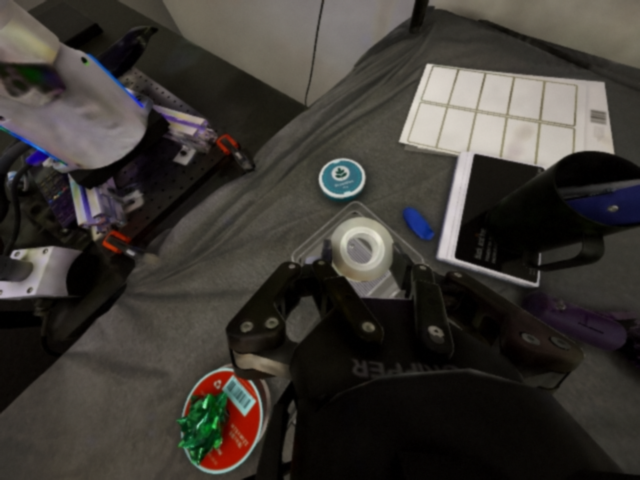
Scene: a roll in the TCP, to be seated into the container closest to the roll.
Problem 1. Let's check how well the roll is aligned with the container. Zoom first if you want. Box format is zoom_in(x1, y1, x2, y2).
zoom_in(250, 130, 490, 370)
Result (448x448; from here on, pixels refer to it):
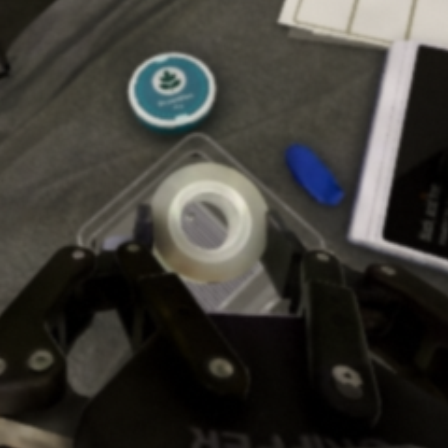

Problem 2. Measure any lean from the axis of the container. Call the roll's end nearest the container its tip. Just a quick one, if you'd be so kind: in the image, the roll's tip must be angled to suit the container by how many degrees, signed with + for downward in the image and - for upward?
+6°

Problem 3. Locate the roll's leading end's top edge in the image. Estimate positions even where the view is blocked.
(199, 174)

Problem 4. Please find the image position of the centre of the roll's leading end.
(201, 227)

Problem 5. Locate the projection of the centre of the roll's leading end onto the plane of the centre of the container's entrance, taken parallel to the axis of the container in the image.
(198, 237)

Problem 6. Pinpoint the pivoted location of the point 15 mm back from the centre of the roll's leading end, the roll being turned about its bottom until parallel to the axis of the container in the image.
(204, 218)

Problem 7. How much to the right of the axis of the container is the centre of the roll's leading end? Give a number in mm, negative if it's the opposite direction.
0.7

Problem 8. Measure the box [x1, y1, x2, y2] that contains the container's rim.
[75, 130, 328, 377]

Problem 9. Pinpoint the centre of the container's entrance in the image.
(197, 240)

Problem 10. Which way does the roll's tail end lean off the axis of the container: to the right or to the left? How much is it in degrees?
Right, 5°

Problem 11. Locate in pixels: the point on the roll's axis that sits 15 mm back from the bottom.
(207, 221)

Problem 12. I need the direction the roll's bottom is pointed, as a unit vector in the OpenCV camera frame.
[0.01, 0.22, 0.98]

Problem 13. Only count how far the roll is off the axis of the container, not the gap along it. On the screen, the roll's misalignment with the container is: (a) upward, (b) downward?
(a) upward
